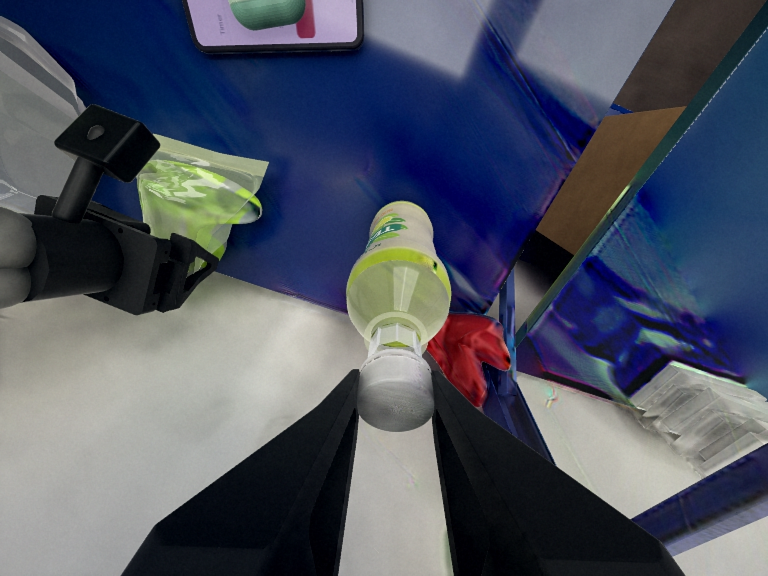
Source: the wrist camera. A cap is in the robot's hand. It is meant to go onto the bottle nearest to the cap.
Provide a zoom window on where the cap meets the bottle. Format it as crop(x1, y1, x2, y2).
crop(330, 310, 440, 420)
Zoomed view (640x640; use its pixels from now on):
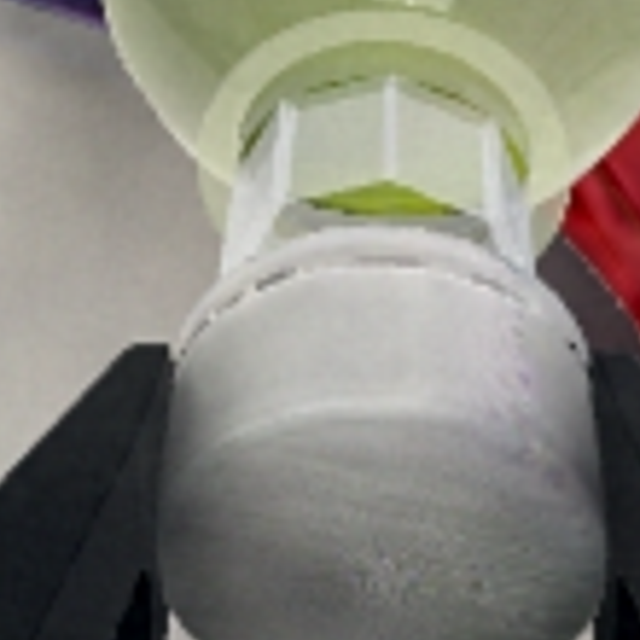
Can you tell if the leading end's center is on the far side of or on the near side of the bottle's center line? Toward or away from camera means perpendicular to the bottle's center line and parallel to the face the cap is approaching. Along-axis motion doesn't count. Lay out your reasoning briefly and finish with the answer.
Leading end at [381, 387], bottle at [379, 290]
Gap along the axis ≈ 8.1 mm
Pushed straight on, it lands at [383, 308]
Its miss has a component of 17.8 px to the far side
Scale that way ≈ 9.65 px/mm
Offset = 17.8 / 9.65 = 1.8 mm
Final answer: Far side
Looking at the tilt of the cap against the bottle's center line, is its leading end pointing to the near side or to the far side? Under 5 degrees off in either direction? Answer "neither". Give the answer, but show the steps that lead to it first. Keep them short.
Leading end at [381, 387]
10 mm back along its center line: [380, 498]
If it were straight, that would be at [378, 498]
The difference has a component of 0.5 px to the far side
At about 10.16 px/mm, that's 0.5 / 10.16 = 0.0 mm
Its rear end leans asin(0.0 / 10) = 0° that way
Final answer: neither
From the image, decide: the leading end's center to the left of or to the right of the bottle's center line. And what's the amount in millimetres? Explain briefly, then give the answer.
Leading end at [381, 387], bottle at [379, 290]
Gap along the axis ≈ 8.1 mm
Pushed straight on, it lands at [383, 308]
Its miss has a component of 4.2 px right
Scale that way ≈ 12.84 px/mm
Offset = 4.2 / 12.84 = 0.3 mm
Final answer: Right, 0.3 mm
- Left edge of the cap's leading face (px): [173, 380]
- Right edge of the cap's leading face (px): [591, 394]
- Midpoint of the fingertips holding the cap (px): [379, 416]
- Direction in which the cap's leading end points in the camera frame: [0.05, -0.48, 0.88]
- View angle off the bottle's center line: 43 degrees
